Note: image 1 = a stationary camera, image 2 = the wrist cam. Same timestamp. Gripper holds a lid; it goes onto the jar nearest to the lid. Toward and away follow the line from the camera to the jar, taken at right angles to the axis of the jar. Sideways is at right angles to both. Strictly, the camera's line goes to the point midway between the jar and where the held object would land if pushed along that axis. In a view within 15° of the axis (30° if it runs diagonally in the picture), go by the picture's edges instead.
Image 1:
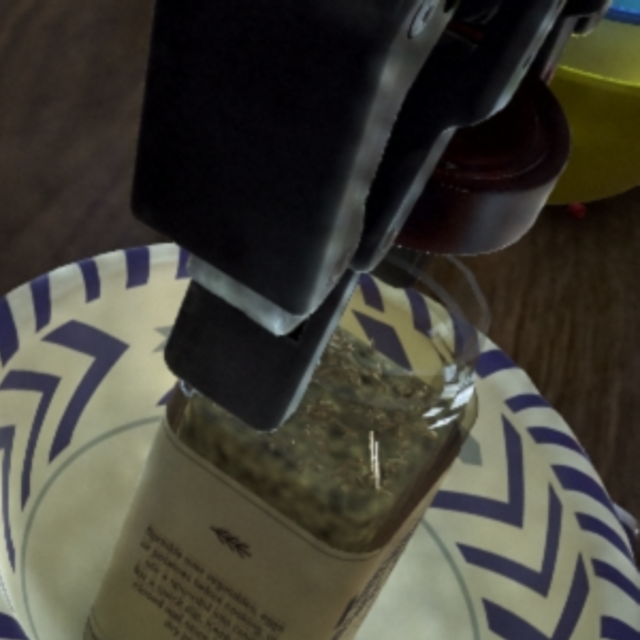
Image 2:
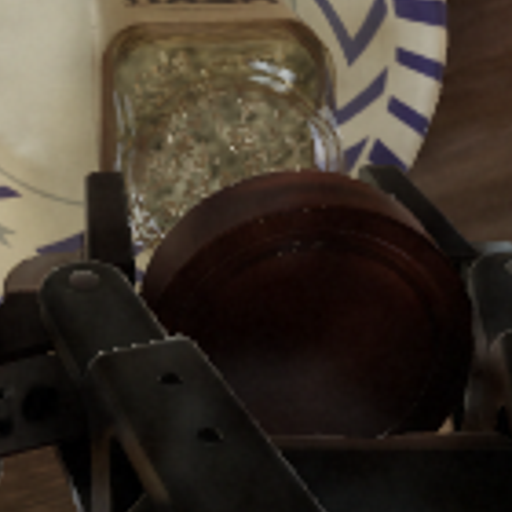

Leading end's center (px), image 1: (402, 156)
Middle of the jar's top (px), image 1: (380, 290)
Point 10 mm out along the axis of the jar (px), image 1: (402, 244)
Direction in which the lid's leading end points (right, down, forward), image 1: [-0.24, 0.68, 0.69]
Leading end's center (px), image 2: (287, 308)
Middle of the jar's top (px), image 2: (241, 198)
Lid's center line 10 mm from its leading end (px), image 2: (305, 348)
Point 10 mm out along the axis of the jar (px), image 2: (253, 224)
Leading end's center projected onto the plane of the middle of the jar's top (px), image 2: (251, 228)
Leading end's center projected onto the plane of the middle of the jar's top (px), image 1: (346, 276)

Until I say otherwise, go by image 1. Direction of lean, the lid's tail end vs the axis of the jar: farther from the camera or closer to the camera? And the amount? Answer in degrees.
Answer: 0°

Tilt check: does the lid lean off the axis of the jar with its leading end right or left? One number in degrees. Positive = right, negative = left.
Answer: -1

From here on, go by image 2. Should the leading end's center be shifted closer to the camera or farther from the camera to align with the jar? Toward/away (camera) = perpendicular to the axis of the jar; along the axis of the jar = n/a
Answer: Closer
